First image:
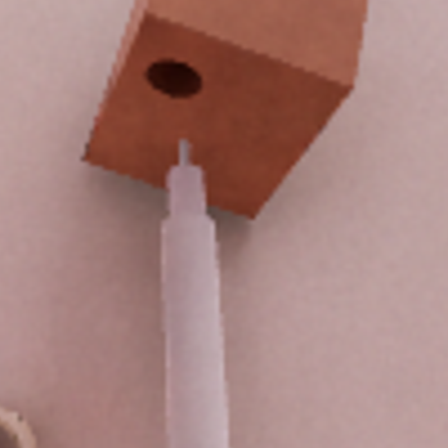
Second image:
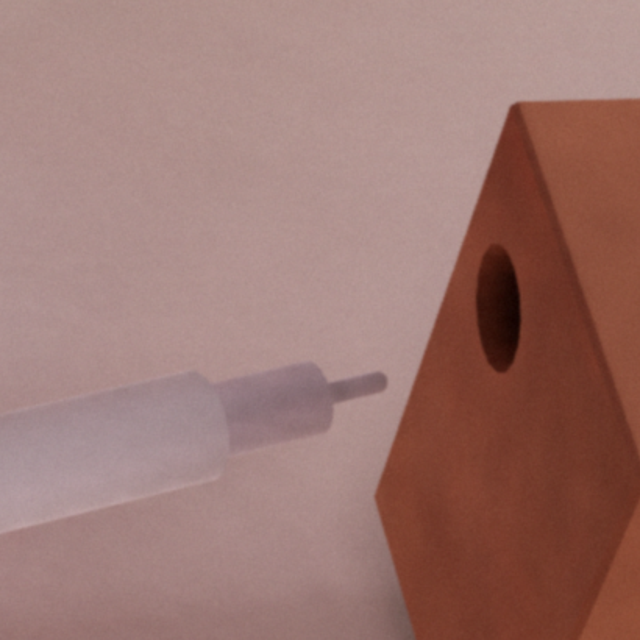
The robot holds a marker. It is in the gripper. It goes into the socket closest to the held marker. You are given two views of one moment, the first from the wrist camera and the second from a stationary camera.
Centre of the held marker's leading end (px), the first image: (183, 140)
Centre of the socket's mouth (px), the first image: (174, 79)
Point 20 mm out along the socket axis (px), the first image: (145, 178)
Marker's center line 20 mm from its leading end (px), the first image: (189, 249)
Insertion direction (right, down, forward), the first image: [0.20, -0.80, 0.56]
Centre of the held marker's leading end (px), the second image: (386, 379)
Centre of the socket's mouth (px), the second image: (498, 308)
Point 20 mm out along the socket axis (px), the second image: (242, 320)
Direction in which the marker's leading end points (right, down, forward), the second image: [0.82, -0.21, 0.54]
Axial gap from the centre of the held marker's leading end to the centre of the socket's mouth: 9.5 mm
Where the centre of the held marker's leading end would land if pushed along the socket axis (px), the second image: (506, 373)
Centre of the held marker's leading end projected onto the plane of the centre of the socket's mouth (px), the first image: (195, 95)

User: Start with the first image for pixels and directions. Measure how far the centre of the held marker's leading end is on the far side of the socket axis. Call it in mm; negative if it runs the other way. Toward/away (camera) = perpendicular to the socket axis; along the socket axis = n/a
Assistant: 2.8

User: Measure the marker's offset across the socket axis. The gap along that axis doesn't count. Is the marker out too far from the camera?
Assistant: Yes

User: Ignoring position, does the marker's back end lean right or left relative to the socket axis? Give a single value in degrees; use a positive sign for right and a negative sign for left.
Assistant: 15

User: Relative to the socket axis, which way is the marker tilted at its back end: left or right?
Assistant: Right
